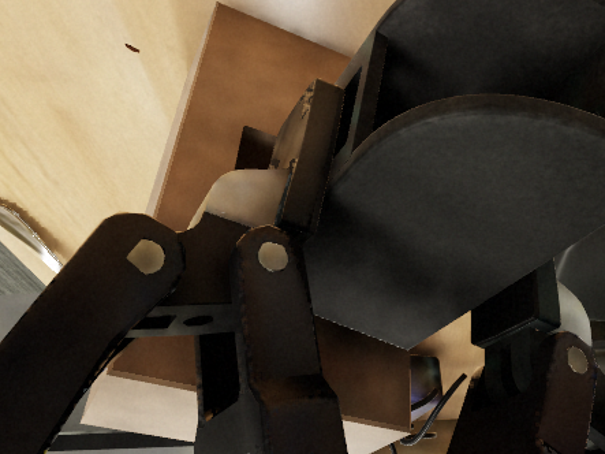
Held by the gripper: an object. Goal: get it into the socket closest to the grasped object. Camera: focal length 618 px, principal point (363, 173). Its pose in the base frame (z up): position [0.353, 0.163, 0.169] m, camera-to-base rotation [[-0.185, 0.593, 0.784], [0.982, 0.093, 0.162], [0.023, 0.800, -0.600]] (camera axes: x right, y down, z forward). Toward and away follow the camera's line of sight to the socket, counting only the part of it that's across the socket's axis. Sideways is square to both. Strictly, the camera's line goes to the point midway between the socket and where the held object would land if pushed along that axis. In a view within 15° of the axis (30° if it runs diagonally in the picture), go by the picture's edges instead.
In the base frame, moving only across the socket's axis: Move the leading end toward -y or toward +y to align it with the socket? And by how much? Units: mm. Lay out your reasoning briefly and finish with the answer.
Move to the right ≈ -12.8 mm, along [0.24, 0.80, 0.55]
Move away from the viewer ≈ 6.8 mm, along [0.16, 0.53, -0.83]
y: -12.8 × 0.8 + 6.8 × 0.53 = -6.6 mm
Answer: 6.6 mm -y
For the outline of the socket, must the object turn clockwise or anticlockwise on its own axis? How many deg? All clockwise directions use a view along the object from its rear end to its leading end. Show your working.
Across its leading end, its midline runs from (269, 213) to (415, 276)
Matched to the socket, that would run from (267, 221) to (415, 268)
So it's rolled about 7° clockwise
Answer: 7° anticlockwise
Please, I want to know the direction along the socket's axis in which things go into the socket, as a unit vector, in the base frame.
[0.96, -0.29, 0.00]
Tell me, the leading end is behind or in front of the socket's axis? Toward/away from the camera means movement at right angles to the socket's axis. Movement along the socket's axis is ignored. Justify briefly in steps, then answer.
Leading end at (345, 246), socket at (309, 214)
Gap along the axis ≈ 8.3 mm
Pushed straight in, it lands at (331, 260)
Its miss has a component of 19.6 px toward the viewer
Scale that way ≈ 2.87 px/mm
Offset = 19.6 / 2.87 = 6.8 mm
Answer: in front
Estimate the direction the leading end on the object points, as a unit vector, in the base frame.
[0.95, -0.31, 0.00]
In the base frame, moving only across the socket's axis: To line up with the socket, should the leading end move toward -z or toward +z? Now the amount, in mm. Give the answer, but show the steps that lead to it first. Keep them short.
Move to the right ≈ -12.8 mm, along [0.24, 0.80, 0.55]
Move away from the viewer ≈ 6.8 mm, along [0.16, 0.53, -0.83]
z: -12.8 × 0.55 + 6.8 × -0.83 = -12.7 mm
Answer: 12.7 mm -z
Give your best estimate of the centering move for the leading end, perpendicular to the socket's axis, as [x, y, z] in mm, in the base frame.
[-2.0, -6.6, -12.8]
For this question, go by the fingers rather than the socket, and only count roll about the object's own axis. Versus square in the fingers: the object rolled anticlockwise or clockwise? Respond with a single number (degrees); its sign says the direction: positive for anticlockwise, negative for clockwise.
-4
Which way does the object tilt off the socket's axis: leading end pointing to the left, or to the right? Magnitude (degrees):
1° left
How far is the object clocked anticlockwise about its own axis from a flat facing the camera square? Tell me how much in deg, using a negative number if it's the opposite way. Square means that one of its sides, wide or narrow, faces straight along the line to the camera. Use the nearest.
28
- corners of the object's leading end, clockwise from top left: (288, 150), (421, 212), (408, 352), (246, 290)
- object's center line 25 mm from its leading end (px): (393, 197)
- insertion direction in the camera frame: [-0.46, 0.54, 0.70]
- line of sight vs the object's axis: 40°
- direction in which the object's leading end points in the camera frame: [-0.48, 0.53, 0.70]
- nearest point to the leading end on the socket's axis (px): (321, 199)
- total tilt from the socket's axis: 1°
